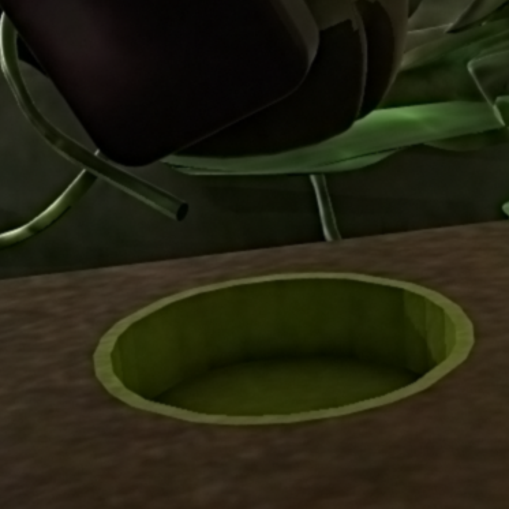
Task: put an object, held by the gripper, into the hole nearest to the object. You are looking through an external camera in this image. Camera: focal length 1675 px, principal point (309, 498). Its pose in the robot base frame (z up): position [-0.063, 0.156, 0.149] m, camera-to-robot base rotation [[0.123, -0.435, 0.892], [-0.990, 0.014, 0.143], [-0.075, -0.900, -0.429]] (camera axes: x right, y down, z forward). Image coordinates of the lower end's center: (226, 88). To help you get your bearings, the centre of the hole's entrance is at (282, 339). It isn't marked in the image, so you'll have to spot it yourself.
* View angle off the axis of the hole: 70 deg
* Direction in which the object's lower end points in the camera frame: [-0.01, 0.78, 0.62]
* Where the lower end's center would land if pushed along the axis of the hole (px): (250, 332)
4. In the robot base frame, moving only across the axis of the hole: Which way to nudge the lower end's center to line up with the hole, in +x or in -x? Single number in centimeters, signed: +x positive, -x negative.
-0.28
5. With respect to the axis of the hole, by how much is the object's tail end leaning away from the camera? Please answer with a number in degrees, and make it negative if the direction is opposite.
-13
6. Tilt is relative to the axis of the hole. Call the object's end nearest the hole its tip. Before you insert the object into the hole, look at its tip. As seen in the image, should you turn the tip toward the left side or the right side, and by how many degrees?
The right side, 4 degrees
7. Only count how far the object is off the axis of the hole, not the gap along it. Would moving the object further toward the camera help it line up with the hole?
Yes
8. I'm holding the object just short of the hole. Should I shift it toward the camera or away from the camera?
I should shift it toward the camera.
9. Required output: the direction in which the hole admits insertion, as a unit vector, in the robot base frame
[0.00, 0.00, -1.00]
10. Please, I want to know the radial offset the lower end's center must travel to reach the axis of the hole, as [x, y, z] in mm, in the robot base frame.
[-2.8, -4.0, 0.0]
